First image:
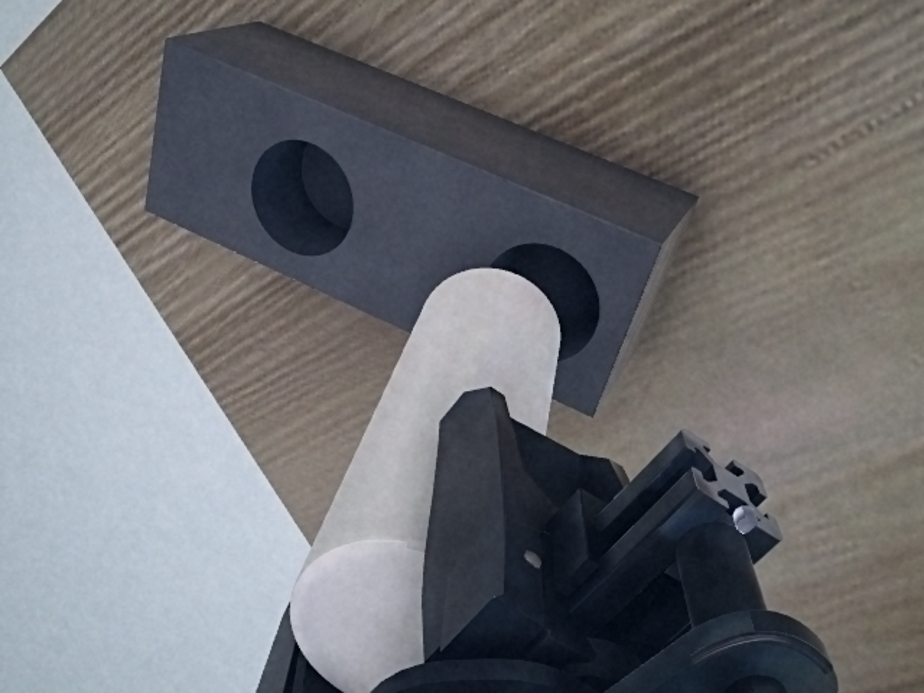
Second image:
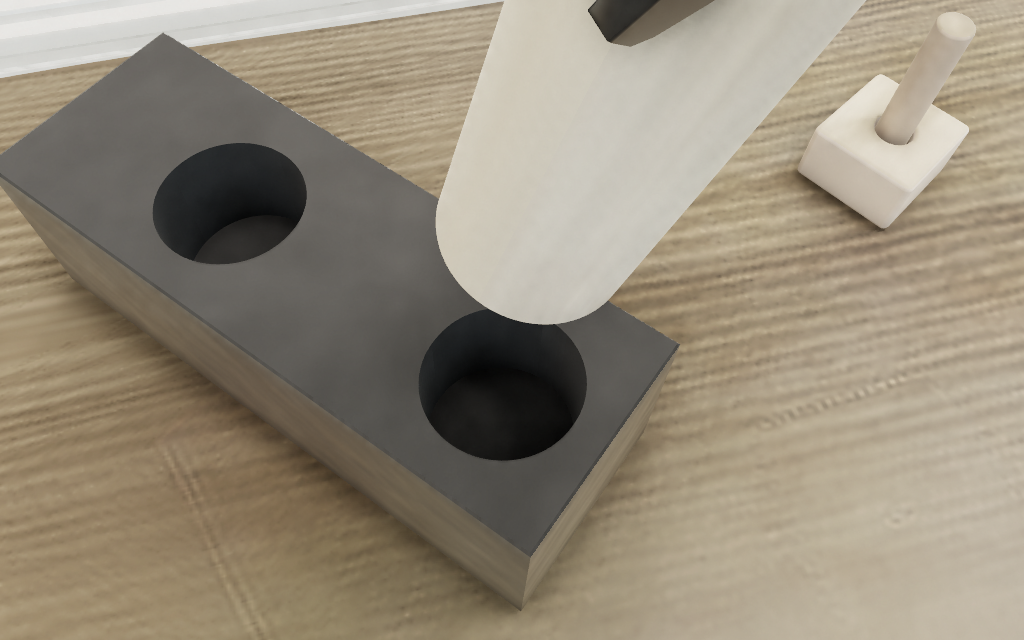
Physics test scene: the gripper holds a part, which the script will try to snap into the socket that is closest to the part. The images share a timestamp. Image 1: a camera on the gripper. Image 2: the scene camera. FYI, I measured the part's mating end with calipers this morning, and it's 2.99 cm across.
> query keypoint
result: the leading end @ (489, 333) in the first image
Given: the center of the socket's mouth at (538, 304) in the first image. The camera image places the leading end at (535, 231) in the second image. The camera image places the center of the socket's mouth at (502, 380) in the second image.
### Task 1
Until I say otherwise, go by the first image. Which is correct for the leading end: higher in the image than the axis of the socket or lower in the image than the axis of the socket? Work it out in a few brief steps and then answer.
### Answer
Leading end at (489, 333), socket at (538, 304)
Gap along the axis ≈ 37.5 mm
Pushed straight in, it lands at (546, 276)
Its miss has a component of 28.2 px toward the top of the picture
Scale that way ≈ 3.91 px/mm
Offset = 28.2 / 3.91 = 7.2 mm
So: higher
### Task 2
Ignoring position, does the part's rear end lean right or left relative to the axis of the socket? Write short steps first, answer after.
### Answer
Leading end at (489, 333)
50 mm back along its center line: (448, 467)
If it were straight, that would be at (380, 441)
The difference has a component of 65.9 px right
At about 5.6 px/mm, that's 65.9 / 5.6 = 11.8 mm
Its rear end leans asin(11.8 / 50) = 14° that way, so its leading end points left
So: right
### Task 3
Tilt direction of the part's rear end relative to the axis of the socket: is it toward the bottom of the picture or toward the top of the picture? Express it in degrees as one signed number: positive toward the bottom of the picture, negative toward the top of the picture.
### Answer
4
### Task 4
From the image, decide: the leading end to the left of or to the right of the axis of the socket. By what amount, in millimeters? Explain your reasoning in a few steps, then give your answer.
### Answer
Leading end at (489, 333), socket at (538, 304)
Gap along the axis ≈ 37.5 mm
Pushed straight in, it lands at (546, 276)
Its miss has a component of 6.9 px right
Scale that way ≈ 4.0 px/mm
Offset = 6.9 / 4.0 = 1.7 mm
So: 1.7 mm right
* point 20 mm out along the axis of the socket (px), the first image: (510, 333)
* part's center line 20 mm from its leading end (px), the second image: (575, 159)
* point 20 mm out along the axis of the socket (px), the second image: (505, 326)
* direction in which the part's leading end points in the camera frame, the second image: [-0.23, 0.36, 0.90]
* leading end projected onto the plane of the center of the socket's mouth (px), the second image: (524, 350)
